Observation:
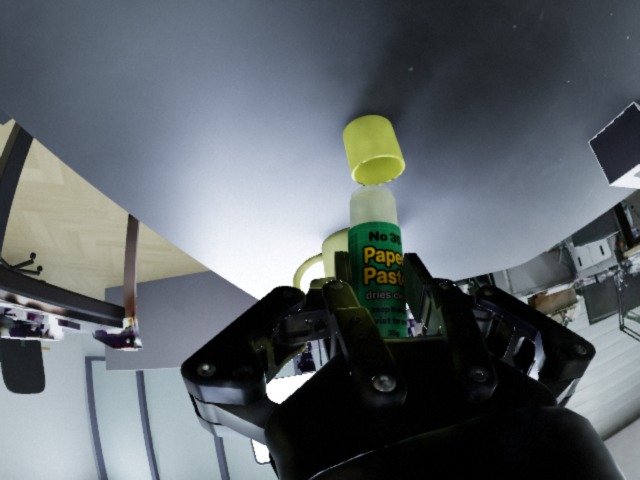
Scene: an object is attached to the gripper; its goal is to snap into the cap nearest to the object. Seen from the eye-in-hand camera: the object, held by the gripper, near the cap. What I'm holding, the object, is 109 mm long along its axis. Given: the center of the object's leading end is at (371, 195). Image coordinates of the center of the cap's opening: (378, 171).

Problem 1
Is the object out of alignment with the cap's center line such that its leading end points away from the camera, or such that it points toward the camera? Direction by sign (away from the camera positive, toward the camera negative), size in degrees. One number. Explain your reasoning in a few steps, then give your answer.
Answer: If it were straight, the object would be seen about 64° from end-on
It's seen about 59° from end-on
Its back end leans 64 - 59 = 5° toward the camera, so its leading end points away from the camera
=> 5
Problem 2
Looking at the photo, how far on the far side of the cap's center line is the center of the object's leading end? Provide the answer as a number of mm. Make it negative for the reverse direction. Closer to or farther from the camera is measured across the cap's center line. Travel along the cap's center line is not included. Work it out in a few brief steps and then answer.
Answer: Leading end at (371, 195), cap at (378, 171)
Gap along the axis ≈ 4.7 mm
Pushed straight in, it lands at (370, 188)
Its miss has a component of 14.8 px away from the camera
Scale that way ≈ 0.84 px/mm
Offset = 14.8 / 0.84 = 17.6 mm
=> 17.6
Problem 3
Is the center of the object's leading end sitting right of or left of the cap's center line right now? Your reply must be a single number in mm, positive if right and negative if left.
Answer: -7.3
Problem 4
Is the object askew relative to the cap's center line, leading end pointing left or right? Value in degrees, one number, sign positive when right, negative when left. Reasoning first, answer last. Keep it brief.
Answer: Leading end at (371, 195)
50 mm back along its center line: (376, 276)
If it were straight, that would be at (390, 277)
The difference has a component of 13.0 px left
At about 1.86 px/mm, that's 13.0 / 1.86 = 7.0 mm
Its back end leans asin(7.0 / 50) = 8° that way, so its leading end points right
=> 8
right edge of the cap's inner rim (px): (403, 165)
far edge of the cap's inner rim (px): (381, 183)
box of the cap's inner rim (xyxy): [354, 156, 403, 184]
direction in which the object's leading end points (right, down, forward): [0.02, -0.92, 0.40]
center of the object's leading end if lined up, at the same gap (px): (380, 178)
